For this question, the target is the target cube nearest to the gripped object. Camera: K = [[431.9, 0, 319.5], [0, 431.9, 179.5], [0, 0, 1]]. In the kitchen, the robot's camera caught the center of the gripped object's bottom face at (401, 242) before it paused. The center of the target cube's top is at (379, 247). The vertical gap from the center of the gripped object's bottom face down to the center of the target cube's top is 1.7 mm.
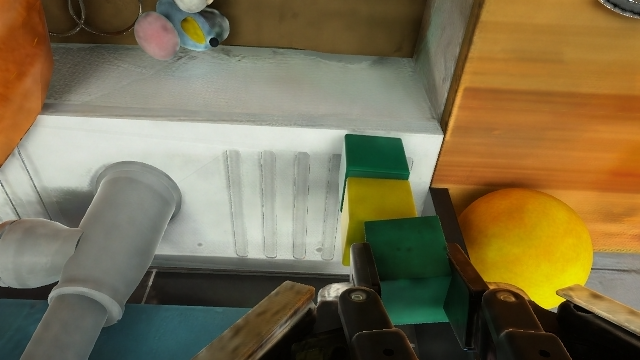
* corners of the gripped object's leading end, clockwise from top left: (363, 220), (438, 214), (435, 261), (368, 266)
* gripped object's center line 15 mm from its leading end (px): (406, 271)
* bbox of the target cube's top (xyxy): [341, 222, 420, 270]
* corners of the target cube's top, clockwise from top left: (349, 222), (420, 225), (405, 270), (341, 267)
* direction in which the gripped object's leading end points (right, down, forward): [0.01, -0.65, 0.76]
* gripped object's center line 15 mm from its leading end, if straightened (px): (406, 271)
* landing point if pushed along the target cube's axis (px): (400, 238)
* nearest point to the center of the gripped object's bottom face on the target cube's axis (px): (379, 251)
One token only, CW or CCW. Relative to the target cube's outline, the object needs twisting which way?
CW
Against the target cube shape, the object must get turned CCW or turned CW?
CW
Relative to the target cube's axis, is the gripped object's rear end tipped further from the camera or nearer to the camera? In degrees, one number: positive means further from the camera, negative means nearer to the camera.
0
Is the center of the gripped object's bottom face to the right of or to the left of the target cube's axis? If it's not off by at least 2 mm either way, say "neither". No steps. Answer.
right
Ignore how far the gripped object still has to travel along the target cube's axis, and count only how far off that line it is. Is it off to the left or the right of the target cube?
right
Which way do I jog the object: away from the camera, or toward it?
away
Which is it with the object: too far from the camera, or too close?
Too close to the camera, 3.9 mm.
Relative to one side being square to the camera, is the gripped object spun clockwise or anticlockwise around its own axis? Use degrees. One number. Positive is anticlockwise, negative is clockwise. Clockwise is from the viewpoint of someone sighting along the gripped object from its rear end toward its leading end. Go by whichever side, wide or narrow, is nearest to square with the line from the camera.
-6
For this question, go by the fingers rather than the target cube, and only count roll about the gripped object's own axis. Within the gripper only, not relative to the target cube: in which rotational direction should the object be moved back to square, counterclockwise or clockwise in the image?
Clockwise
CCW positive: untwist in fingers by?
-7°
